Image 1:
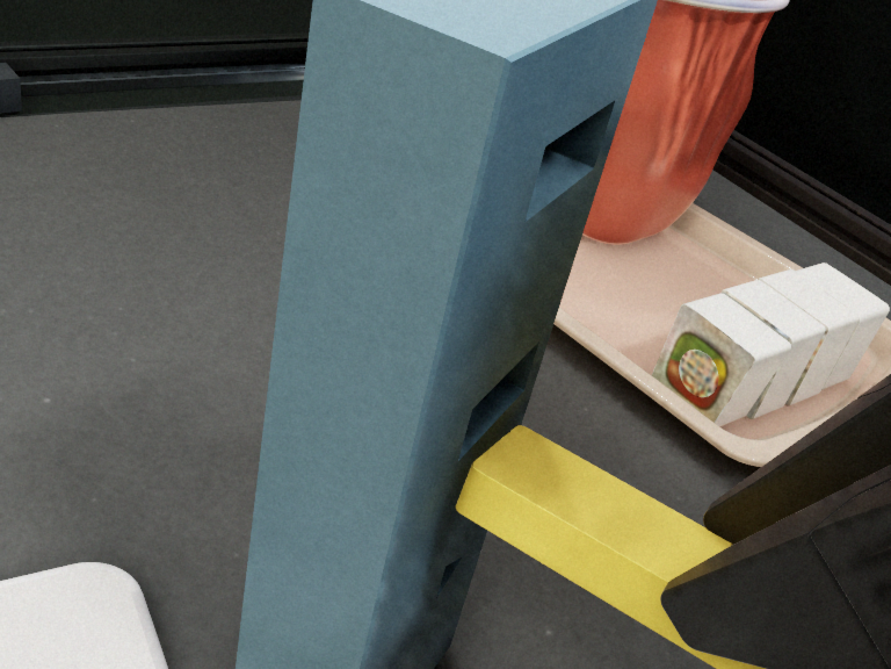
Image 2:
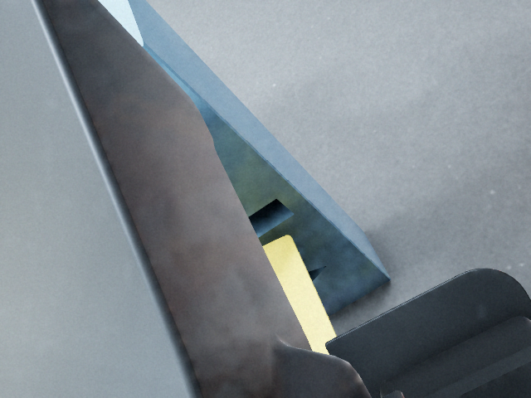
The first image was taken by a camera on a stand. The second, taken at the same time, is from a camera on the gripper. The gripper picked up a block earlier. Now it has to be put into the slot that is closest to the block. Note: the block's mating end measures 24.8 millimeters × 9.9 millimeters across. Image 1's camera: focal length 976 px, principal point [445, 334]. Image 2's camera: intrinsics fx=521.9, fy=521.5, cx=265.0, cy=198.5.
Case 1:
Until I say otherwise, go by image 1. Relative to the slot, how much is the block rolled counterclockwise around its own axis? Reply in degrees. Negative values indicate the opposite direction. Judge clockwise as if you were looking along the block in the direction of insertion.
-14
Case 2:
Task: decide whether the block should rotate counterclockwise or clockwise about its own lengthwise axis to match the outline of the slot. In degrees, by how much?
counterclockwise, 14 degrees
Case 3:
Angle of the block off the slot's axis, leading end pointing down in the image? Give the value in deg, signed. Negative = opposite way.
-1
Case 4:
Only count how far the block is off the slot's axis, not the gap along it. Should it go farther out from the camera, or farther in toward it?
Farther in toward the camera, 4.8 mm.
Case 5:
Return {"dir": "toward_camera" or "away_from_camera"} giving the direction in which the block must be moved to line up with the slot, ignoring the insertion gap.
{"dir": "toward_camera"}
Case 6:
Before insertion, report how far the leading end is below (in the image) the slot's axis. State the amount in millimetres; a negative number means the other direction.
12.0
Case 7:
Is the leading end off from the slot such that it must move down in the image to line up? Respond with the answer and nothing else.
no
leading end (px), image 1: [486, 463]
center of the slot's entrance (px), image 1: [500, 399]
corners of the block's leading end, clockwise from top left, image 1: [467, 463], [519, 423], [502, 463], [450, 507]
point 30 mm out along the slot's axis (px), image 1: [643, 474]
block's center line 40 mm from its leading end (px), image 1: [674, 572]
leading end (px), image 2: [259, 255]
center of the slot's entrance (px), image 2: [249, 230]
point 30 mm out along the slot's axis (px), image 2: [284, 312]
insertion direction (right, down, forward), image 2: [-0.35, -0.75, 0.57]
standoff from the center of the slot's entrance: 2.4 mm
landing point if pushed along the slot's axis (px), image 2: [257, 249]
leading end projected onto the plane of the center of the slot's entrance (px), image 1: [475, 457]
